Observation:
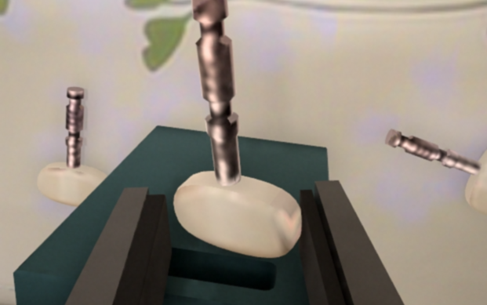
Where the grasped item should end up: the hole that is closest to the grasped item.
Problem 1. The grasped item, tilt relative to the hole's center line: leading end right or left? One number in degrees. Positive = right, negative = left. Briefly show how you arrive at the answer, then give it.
Leading end at (240, 244)
30 mm back along its center line: (223, 90)
If it were straight, that would be at (256, 83)
The difference has a component of 32.7 px left
At about 6.41 px/mm, that's 32.7 / 6.41 = 5.1 mm
Its rear end leans asin(5.1 / 30) = 10° that way, so its leading end points right
Final answer: 10

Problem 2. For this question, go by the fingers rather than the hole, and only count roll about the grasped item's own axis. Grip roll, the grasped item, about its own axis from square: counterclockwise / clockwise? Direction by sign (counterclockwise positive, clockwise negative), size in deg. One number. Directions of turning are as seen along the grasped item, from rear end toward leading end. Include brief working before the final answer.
Across its leading end, its midline runs from (200, 233) to (283, 256)
Square in the fingers, that would run from (193, 248) to (287, 240)
So it's rolled about 29° clockwise
Final answer: -29

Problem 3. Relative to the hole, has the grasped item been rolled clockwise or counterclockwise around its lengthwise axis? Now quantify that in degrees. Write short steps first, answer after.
Across its leading end, its midline runs from (200, 233) to (283, 256)
Matched to the hole, that would run from (194, 243) to (287, 245)
So it's rolled about 20° clockwise
Final answer: 20 deg clockwise

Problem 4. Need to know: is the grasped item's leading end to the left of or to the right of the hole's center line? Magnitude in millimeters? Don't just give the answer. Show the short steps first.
Leading end at (240, 244), hole at (204, 266)
Gap along the axis ≈ 3.2 mm
Pushed straight in, it lands at (238, 259)
Its miss has a component of 33.2 px right
Scale that way ≈ 5.51 px/mm
Offset = 33.2 / 5.51 = 6.0 mm
Final answer: 6.0 mm right

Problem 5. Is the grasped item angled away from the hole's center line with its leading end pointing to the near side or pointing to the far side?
far side

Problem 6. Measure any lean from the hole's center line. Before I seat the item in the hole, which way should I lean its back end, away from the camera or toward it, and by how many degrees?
Away from the camera, by 7 degrees.

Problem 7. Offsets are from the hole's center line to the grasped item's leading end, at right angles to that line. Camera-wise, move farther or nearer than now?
Nearer

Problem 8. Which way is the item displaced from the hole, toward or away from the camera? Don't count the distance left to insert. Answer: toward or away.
away

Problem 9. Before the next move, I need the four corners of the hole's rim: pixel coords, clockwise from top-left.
(143, 242), (277, 263), (274, 292), (126, 269)

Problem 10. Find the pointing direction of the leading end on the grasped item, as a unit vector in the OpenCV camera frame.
[0.08, 0.87, 0.48]
